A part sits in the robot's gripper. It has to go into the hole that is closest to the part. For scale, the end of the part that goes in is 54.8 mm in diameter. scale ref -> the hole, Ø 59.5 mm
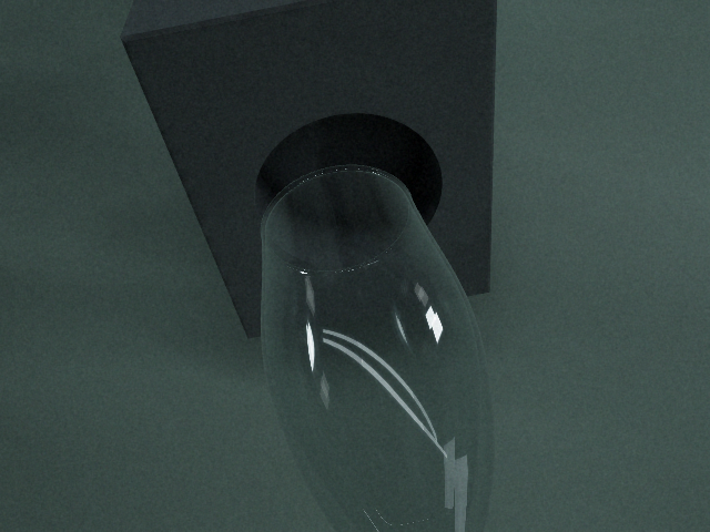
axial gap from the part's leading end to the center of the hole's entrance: 4.4 mm
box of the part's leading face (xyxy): [260, 163, 413, 272]
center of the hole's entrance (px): (349, 198)
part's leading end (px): (338, 223)
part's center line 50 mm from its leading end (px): (372, 358)
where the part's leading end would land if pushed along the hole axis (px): (336, 214)
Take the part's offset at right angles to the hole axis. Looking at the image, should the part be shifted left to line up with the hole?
No
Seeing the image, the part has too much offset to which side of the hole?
The left
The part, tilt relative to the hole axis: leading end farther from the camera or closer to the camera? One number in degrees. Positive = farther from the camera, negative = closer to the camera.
-8.0
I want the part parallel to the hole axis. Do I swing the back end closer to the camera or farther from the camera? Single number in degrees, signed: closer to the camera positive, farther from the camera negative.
8.0
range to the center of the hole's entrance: 19.1 cm
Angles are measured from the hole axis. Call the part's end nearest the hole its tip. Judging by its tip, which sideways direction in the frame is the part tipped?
Left
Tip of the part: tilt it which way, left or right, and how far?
3.2° to the right
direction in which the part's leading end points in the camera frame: [-0.20, -0.76, 0.61]
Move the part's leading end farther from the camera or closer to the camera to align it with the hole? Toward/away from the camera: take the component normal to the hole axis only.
closer
